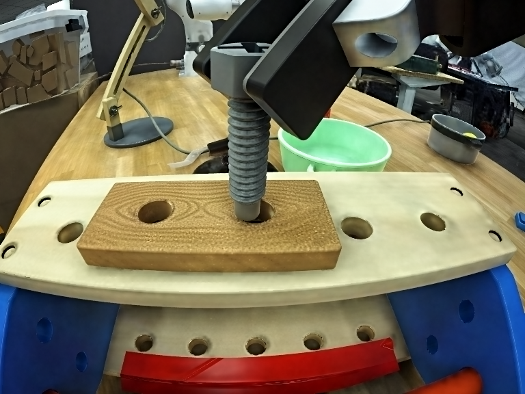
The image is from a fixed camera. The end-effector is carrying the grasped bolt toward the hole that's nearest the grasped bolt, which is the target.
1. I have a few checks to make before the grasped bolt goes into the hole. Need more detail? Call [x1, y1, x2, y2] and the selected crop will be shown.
[180, 110, 330, 260]
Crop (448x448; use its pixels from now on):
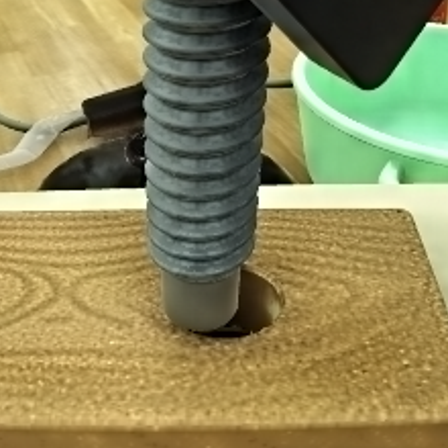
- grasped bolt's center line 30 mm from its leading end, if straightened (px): [195, 50]
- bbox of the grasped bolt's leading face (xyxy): [162, 280, 237, 333]
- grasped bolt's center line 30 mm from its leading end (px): [205, 61]
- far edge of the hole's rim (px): [224, 264]
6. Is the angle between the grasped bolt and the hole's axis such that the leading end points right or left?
left
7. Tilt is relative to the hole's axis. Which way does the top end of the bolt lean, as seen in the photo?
Right
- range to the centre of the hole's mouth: 9.4 cm
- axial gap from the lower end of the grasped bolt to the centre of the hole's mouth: 2.0 mm
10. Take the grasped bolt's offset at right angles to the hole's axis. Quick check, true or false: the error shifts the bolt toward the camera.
True
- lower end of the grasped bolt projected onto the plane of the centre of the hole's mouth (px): [200, 320]
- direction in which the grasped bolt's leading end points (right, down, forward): [-0.05, 0.76, 0.65]
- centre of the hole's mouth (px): [225, 298]
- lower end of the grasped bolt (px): [199, 306]
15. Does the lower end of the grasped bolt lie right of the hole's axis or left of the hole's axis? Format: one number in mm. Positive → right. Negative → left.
-2.9
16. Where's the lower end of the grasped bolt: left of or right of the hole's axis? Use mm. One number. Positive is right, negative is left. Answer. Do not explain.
-2.9
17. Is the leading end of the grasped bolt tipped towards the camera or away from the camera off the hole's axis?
away
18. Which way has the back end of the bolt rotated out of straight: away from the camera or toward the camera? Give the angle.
Toward the camera, 5°
